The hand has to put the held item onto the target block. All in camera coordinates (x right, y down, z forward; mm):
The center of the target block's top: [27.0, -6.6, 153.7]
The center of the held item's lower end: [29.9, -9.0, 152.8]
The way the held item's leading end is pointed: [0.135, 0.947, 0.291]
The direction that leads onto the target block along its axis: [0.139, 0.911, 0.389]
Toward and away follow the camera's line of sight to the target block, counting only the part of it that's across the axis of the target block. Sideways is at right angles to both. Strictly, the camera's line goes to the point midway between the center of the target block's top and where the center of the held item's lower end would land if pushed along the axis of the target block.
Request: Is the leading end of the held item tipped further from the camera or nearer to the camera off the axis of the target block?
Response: nearer

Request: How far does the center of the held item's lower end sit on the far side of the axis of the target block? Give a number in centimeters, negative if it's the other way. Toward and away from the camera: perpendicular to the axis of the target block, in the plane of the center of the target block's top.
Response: 0.05

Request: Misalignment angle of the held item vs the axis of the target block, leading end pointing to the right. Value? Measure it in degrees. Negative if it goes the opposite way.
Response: 1

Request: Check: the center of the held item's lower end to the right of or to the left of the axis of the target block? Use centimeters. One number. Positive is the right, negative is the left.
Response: 0.32
